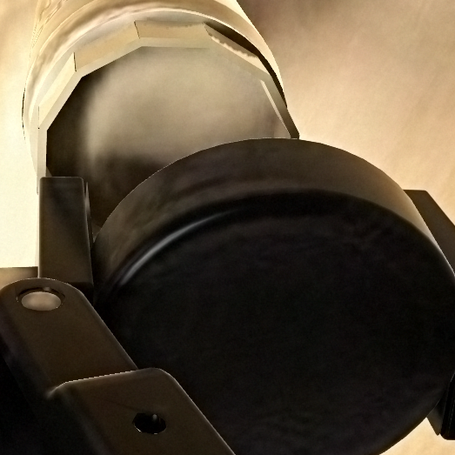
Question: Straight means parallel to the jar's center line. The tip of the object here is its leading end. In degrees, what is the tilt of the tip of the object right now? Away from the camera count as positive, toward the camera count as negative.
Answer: -7°
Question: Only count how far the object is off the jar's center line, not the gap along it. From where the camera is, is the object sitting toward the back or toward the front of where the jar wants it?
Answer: back
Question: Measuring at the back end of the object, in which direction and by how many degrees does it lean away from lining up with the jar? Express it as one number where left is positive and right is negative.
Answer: +3°
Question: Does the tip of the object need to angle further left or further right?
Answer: Further left
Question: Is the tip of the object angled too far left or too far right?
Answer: Too far right
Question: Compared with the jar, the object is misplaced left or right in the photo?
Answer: Right
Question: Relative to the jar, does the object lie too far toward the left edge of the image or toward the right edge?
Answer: It lies too far toward the right edge.
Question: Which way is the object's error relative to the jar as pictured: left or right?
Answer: Right
